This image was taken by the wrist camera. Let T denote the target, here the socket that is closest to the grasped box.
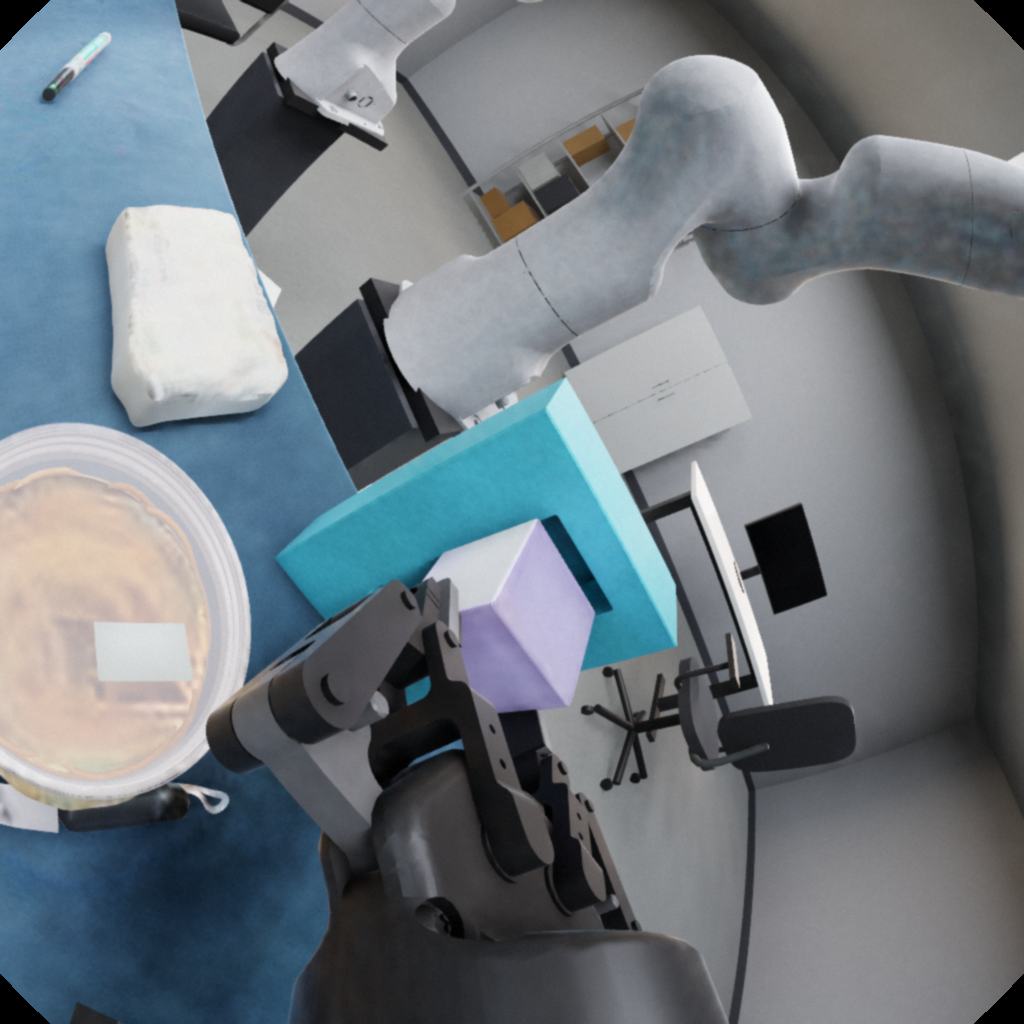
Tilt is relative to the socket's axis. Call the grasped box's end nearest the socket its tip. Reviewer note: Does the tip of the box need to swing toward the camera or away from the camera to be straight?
The tip needs to swing 3° away from the camera.
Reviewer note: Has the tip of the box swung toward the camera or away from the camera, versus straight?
The tip has swung 3° toward the camera.
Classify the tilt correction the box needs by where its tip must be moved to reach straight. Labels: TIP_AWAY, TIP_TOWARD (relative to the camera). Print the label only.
TIP_AWAY
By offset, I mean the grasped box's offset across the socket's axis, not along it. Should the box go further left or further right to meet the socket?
right
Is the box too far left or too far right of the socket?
left
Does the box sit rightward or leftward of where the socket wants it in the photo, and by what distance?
Leftward, 6.5 mm
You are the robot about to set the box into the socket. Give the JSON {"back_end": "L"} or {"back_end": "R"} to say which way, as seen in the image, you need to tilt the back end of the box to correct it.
{"back_end": "R"}
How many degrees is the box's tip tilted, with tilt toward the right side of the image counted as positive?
3°
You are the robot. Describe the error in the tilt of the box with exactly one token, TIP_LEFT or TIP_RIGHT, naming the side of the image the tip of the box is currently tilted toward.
TIP_RIGHT
